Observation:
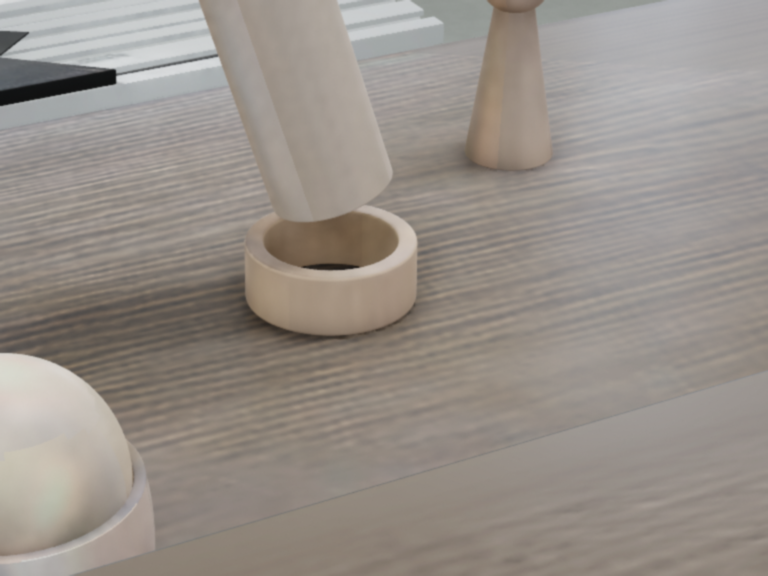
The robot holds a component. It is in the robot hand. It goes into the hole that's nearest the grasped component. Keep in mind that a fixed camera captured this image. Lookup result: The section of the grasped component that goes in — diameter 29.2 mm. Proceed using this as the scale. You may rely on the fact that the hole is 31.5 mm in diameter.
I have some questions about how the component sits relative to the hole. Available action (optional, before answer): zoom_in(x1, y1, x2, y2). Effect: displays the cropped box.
zoom_in(130, 0, 540, 410)
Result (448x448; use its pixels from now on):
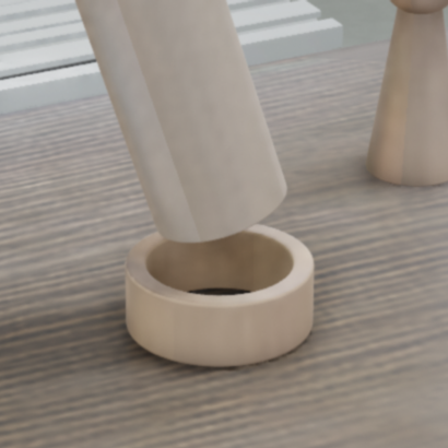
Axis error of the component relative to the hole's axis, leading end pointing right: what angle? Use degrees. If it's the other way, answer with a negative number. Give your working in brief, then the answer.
Leading end at (221, 207)
30 mm back along its center line: (179, 83)
If it were straight, that would be at (221, 76)
The difference has a component of 42.7 px left
At about 4.83 px/mm, that's 42.7 / 4.83 = 8.8 mm
Its upper end leans asin(8.8 / 30) = 17° that way, so its leading end points right
Answer: 17
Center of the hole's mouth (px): (219, 260)
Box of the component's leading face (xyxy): [156, 173, 287, 243]
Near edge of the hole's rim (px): (219, 294)
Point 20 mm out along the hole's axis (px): (219, 175)
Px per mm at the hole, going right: 4.6
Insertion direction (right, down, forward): [-0.01, 0.88, 0.47]
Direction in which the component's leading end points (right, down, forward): [0.28, 0.84, 0.47]
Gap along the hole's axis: 12.6 mm
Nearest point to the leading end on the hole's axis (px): (219, 207)
